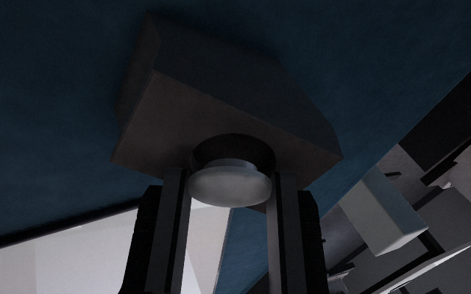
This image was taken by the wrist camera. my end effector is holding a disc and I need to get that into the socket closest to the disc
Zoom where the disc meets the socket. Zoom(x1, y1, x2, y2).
zoom(150, 80, 320, 250)
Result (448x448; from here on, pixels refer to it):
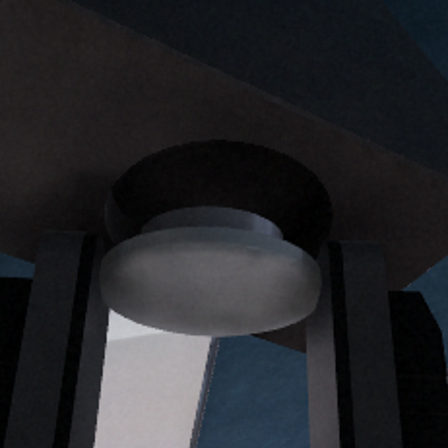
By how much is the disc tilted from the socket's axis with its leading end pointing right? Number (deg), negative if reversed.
+1
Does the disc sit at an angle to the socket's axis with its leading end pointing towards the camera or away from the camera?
Towards
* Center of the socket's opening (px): x=218, y=221
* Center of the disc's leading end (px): x=211, y=240
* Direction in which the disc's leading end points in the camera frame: [0.03, -0.86, 0.50]
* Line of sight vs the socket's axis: 50°
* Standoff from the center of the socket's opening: 3 mm
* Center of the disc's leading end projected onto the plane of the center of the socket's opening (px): x=212, y=223
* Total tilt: 13°
